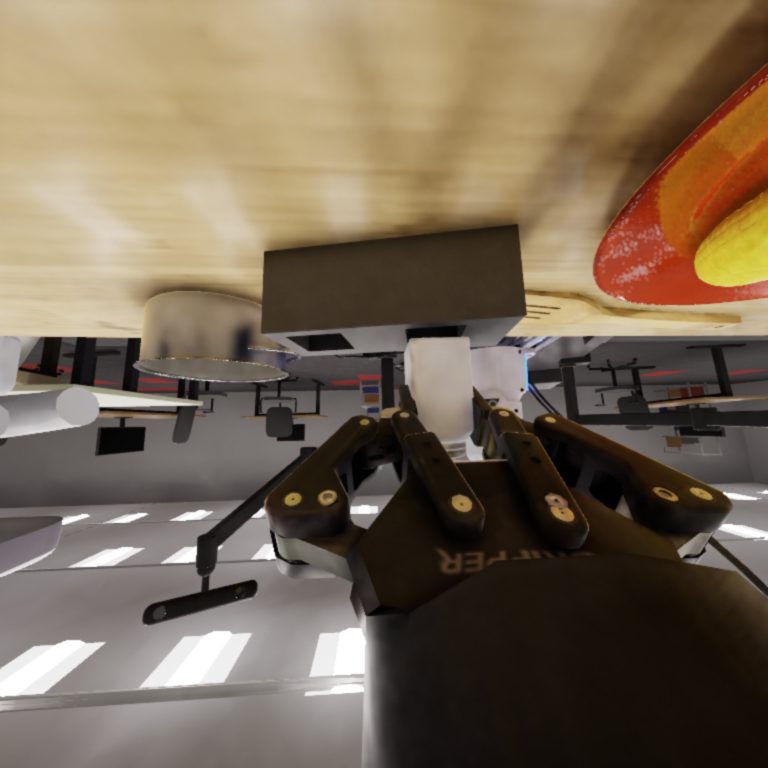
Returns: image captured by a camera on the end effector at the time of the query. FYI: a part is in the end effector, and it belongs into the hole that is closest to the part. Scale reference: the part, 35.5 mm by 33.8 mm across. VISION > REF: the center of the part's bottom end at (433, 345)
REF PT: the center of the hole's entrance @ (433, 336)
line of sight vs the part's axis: 76°
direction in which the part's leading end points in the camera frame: [-0.03, -0.99, 0.12]
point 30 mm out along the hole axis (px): (436, 383)
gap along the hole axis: 6.1 mm
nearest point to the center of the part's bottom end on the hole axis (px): (434, 346)
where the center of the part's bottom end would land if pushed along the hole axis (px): (432, 335)
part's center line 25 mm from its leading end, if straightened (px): (435, 385)

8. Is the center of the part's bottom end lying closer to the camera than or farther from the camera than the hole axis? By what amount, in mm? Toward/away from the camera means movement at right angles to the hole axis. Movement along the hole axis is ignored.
1.7 mm closer

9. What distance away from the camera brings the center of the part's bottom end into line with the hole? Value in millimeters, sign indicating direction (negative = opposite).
1.7

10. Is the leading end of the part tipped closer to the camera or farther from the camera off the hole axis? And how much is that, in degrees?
1° closer

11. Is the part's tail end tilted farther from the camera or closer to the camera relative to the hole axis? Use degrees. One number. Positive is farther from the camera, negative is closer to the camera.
1

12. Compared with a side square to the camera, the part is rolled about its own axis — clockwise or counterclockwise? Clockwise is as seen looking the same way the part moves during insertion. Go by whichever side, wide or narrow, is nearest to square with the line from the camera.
clockwise

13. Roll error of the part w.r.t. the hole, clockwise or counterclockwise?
clockwise
